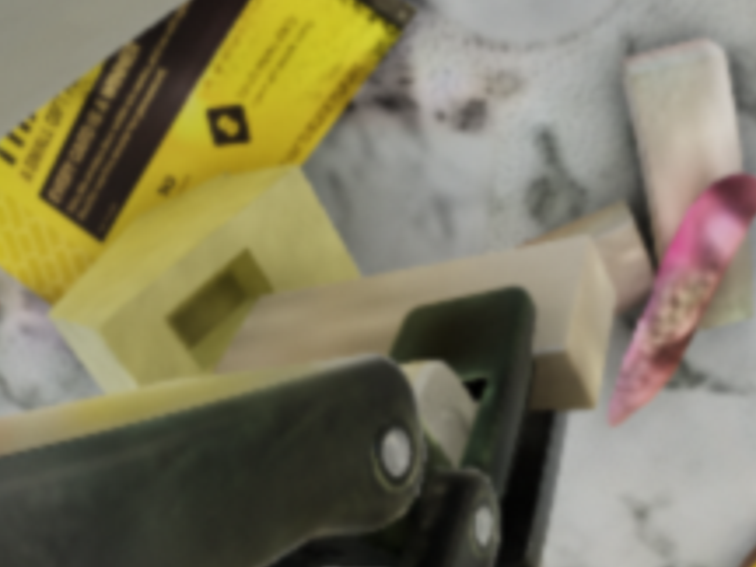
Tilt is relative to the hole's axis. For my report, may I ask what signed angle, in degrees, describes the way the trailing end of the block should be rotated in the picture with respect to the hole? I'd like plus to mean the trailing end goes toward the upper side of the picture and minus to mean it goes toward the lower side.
-11.9°
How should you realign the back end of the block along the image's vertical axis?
Tilt it down
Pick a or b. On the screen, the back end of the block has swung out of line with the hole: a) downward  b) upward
b
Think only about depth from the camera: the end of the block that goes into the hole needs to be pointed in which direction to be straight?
Away from the camera
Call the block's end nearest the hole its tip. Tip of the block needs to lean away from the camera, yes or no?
Yes
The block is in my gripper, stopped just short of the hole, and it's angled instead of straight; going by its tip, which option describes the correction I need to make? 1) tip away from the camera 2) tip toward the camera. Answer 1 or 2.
1
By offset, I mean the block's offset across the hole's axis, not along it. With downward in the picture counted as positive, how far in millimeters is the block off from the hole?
+9 mm
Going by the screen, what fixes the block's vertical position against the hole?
Bring it higher
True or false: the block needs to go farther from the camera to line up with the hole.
False
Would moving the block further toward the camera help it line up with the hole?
Yes
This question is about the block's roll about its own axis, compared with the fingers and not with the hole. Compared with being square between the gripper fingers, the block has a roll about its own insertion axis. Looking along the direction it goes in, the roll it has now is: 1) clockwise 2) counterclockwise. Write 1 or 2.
2
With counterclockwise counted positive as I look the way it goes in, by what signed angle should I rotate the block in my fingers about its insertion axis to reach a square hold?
-7.2°
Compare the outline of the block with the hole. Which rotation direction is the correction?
Clockwise
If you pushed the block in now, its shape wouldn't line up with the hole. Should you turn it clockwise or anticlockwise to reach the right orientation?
Turn it clockwise.
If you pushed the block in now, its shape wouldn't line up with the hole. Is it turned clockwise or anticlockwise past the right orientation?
It's turned anticlockwise past it.
